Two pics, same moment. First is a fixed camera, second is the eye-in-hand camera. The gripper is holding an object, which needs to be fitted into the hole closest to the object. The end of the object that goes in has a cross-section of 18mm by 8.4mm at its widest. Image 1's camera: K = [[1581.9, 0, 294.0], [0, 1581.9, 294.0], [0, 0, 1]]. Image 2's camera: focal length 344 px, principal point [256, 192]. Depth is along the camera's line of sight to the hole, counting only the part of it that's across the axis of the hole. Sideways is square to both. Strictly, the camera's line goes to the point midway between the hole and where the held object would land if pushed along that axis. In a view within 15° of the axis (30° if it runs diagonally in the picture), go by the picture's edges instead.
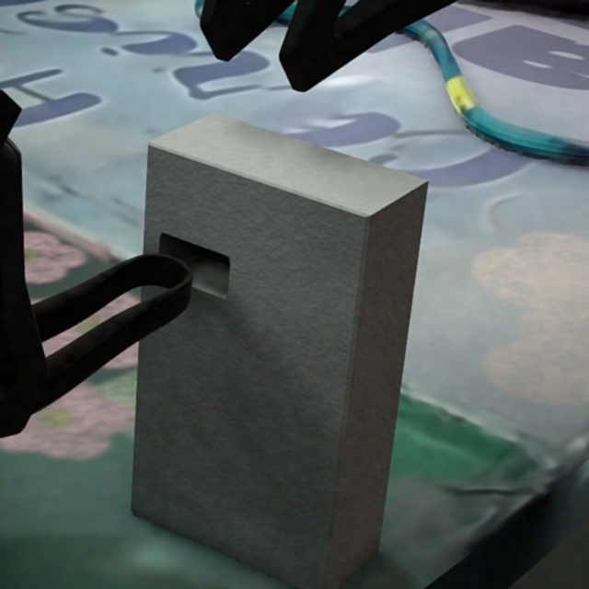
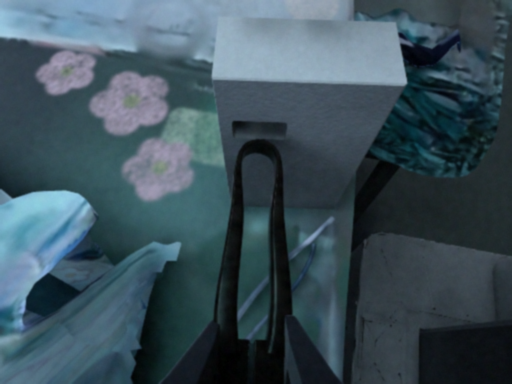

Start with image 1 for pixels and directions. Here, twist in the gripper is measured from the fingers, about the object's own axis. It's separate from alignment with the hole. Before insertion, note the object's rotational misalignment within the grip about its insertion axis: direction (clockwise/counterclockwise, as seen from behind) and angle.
Clockwise, 7°
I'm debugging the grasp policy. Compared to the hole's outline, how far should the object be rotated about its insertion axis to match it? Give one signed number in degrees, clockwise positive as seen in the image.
-6°
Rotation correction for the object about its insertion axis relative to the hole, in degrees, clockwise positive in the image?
-6
